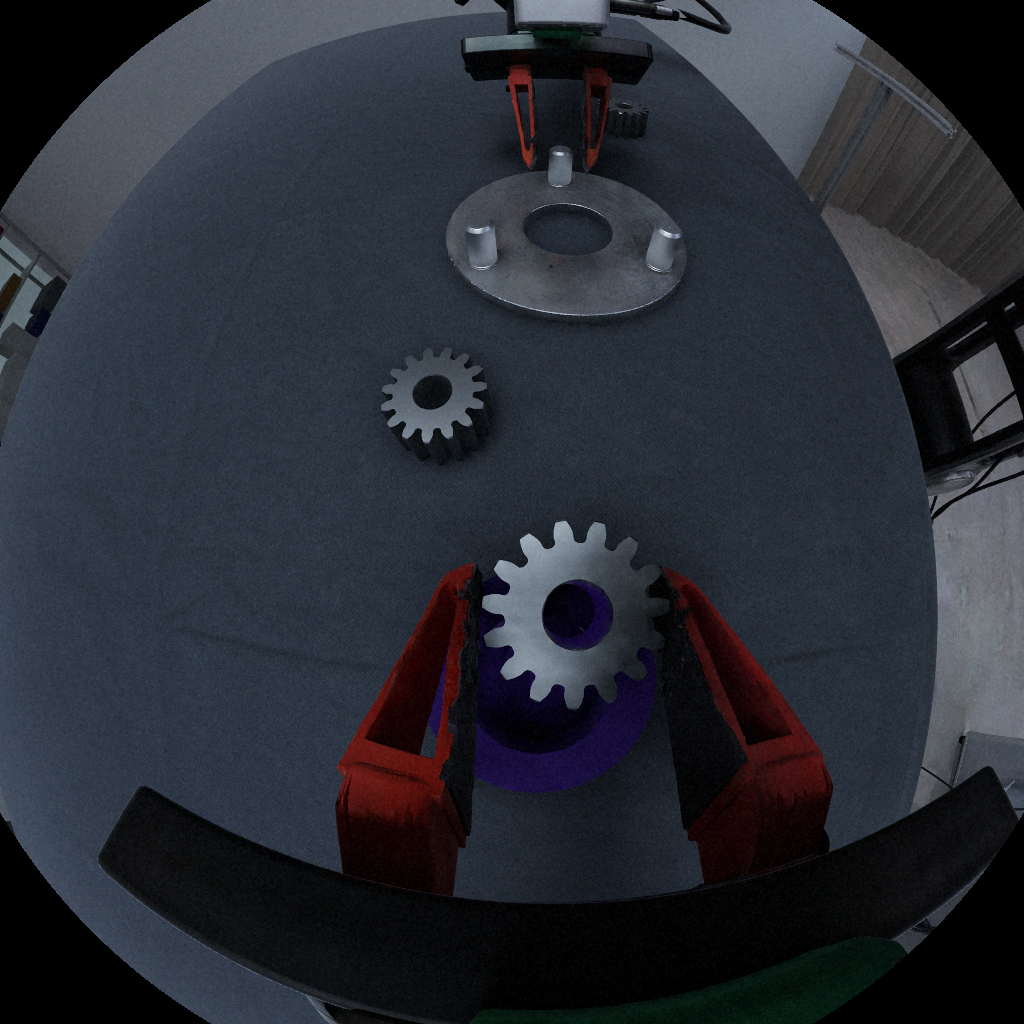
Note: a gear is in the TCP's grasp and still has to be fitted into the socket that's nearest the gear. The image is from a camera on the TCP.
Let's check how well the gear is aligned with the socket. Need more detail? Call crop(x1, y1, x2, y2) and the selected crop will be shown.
crop(250, 400, 730, 880)
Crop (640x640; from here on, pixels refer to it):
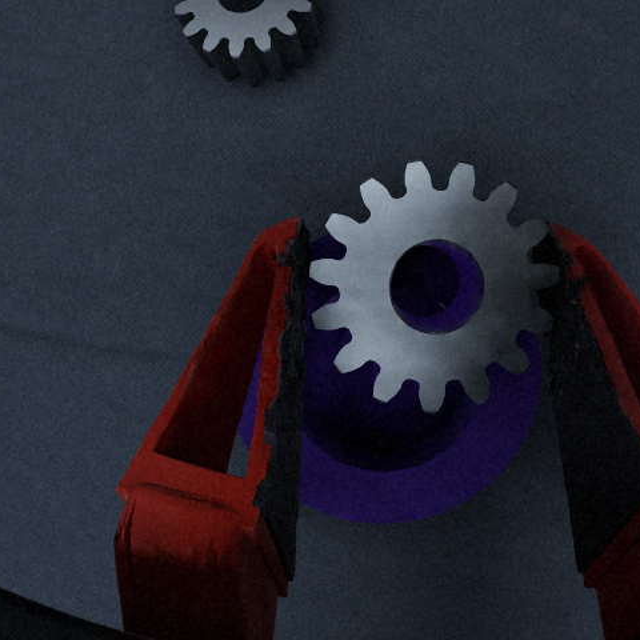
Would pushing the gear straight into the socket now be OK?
Not yet. Move the gear 8 mm left and 23 mm toward the bottom of the picture. Then guide it straight in.
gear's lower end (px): (423, 281)
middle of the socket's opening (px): (385, 383)
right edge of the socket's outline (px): (482, 379)
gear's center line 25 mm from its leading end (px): (436, 286)
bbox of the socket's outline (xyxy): [288, 288, 481, 471]
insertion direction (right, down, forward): [0.04, 0.21, 0.98]
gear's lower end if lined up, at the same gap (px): (386, 389)
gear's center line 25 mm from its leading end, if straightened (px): (438, 284)
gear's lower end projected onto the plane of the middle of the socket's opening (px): (420, 280)
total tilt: 1°
